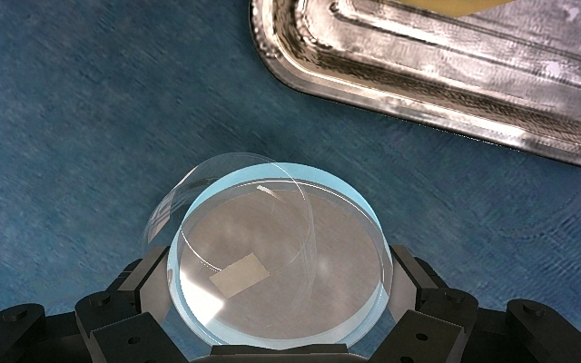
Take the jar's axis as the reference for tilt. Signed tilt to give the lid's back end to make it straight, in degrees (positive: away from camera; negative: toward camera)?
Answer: -4°

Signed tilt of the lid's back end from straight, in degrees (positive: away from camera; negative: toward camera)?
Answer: +4°

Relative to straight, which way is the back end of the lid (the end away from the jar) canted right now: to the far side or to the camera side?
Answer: Far side

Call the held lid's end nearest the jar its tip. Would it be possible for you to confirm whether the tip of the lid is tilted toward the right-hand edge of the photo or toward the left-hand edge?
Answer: It is tilted toward the left-hand edge.

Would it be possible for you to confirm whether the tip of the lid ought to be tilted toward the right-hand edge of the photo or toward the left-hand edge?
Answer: It ought to be tilted toward the right-hand edge.

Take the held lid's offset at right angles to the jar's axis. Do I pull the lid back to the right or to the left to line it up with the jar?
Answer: left

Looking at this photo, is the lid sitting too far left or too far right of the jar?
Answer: It's sitting too far right.

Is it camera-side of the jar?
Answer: Yes.
